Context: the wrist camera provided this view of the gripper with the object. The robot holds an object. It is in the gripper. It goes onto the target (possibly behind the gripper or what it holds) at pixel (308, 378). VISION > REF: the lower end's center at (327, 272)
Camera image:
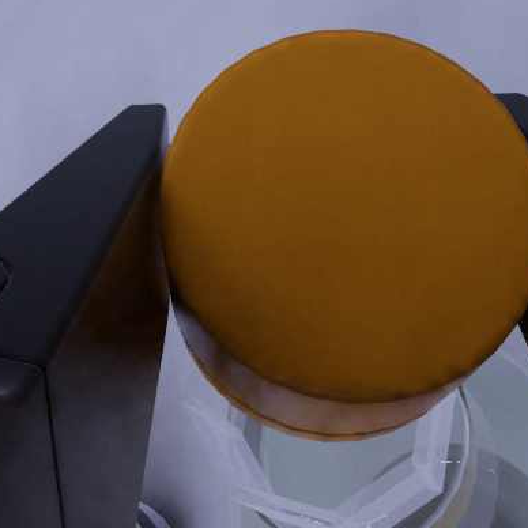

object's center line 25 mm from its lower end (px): (351, 200)
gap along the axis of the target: 5.1 mm
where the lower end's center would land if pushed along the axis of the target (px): (335, 286)
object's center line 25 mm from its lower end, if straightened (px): (278, 185)
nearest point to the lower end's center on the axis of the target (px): (298, 367)

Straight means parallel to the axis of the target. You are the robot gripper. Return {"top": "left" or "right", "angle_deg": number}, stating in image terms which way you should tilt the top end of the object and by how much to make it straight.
{"top": "left", "angle_deg": 14}

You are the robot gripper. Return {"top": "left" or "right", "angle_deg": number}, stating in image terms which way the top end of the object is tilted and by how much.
{"top": "right", "angle_deg": 14}

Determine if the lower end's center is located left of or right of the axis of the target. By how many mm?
right, 3.7 mm

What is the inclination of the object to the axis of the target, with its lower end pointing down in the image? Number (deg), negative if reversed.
-4

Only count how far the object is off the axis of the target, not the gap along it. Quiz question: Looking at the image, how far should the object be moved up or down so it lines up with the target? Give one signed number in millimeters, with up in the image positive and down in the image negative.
-9.6 mm

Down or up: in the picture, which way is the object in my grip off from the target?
up
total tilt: 15°
